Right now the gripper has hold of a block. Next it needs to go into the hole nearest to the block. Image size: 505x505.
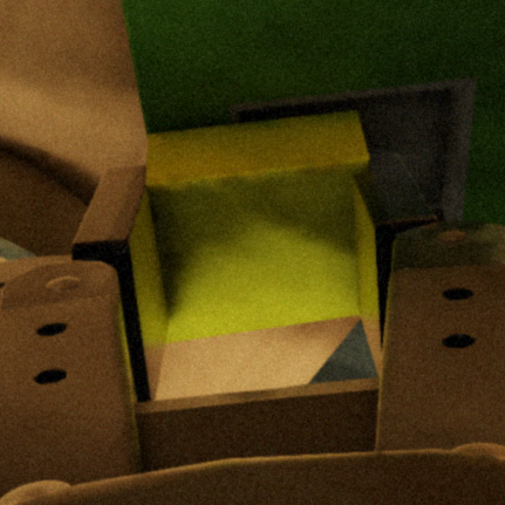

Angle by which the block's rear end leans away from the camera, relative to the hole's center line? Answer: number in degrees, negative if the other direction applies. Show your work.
Leading end at x=255, y=200
10 mm back along its center line: x=258, y=238
If it were straight, that would be at x=259, y=243
The difference has a component of 5.1 px toward the camera
At about 5.58 px/mm, that's 5.1 / 5.58 = 0.9 mm
Its rear end leans asin(0.9 / 10) = 5° that way, so its leading end points away from the camera
So: -5

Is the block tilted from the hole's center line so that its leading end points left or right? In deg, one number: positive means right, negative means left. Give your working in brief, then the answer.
Leading end at x=255, y=200
10 mm back along its center line: x=258, y=238
If it were straight, that would be at x=259, y=243
The difference has a component of 0.6 px right
At about 7.2 px/mm, that's 0.6 / 7.2 = 0.1 mm
Its rear end leans asin(0.1 / 10) = 1° that way, so its leading end points left
So: -1

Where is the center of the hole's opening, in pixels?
x=350, y=183

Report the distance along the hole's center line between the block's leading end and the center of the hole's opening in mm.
2.0 mm

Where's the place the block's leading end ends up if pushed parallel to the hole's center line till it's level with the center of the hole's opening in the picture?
x=254, y=191
